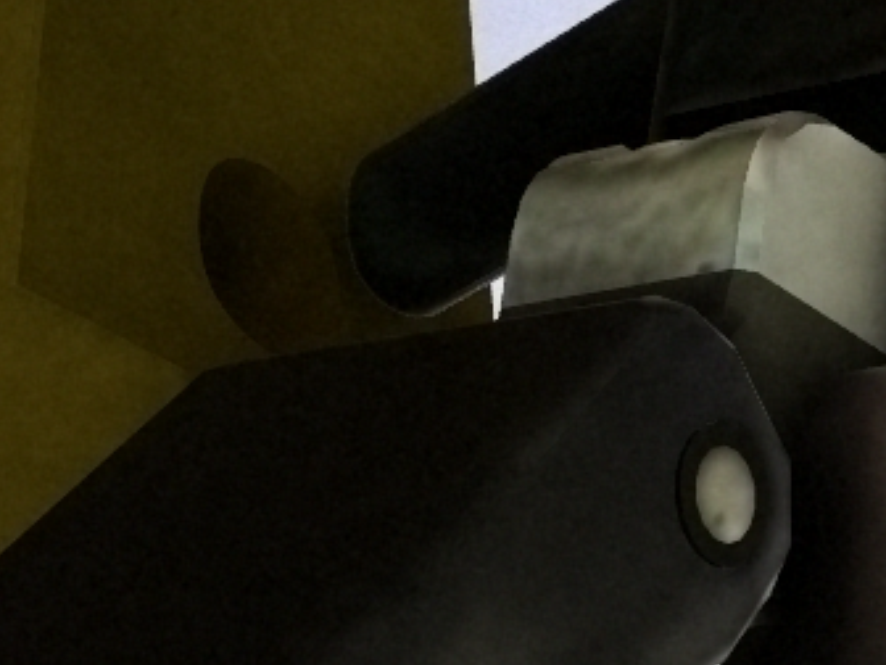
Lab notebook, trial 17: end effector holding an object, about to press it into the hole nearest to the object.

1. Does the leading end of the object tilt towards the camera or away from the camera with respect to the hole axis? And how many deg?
away, 2°
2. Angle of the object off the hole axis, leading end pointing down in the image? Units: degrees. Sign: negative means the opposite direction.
-2
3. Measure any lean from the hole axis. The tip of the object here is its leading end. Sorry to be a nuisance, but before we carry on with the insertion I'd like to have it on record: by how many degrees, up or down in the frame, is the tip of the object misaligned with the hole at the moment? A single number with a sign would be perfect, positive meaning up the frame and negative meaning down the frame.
+2°
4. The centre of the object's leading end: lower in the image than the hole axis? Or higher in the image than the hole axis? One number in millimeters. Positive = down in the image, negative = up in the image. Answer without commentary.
3.4
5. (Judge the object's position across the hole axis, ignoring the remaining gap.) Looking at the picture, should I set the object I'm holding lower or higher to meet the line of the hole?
higher
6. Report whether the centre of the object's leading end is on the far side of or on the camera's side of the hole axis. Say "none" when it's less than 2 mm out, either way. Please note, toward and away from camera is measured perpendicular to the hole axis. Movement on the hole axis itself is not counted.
far side
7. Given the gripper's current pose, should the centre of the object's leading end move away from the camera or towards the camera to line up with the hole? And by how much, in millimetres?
towards, 6.5 mm
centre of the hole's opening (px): (271, 258)
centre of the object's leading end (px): (383, 243)
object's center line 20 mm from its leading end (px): (600, 112)
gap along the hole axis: 3.9 mm
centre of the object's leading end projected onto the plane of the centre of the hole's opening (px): (343, 270)
